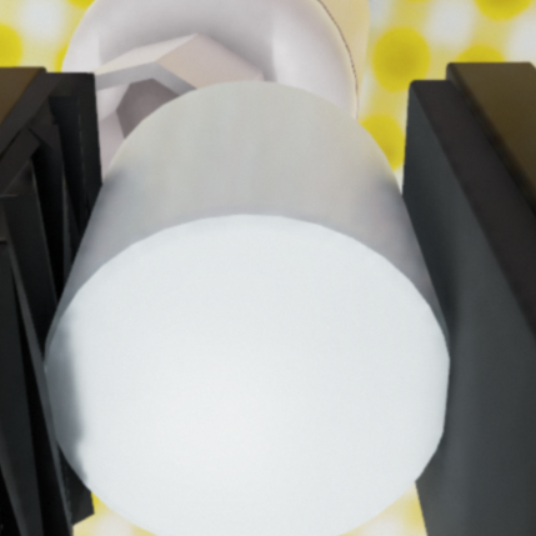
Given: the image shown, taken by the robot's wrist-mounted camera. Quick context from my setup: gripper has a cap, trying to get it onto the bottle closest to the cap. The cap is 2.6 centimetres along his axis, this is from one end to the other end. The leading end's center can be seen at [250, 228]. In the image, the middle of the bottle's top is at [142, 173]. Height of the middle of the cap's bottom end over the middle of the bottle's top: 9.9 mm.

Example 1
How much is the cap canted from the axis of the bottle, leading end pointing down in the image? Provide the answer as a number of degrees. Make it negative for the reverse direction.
-6.8
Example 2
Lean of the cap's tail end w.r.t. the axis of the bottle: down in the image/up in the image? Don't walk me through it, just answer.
down
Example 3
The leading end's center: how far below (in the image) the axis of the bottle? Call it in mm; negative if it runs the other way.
2.0
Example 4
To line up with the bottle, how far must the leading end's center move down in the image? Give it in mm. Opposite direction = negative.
-2.0
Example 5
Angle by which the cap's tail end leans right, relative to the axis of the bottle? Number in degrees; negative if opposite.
7.7
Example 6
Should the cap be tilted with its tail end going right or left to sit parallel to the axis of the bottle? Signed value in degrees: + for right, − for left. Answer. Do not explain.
-7.7
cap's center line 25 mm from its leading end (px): [249, 394]
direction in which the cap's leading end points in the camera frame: [-0.02, -0.48, 0.88]
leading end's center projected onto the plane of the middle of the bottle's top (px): [265, 197]
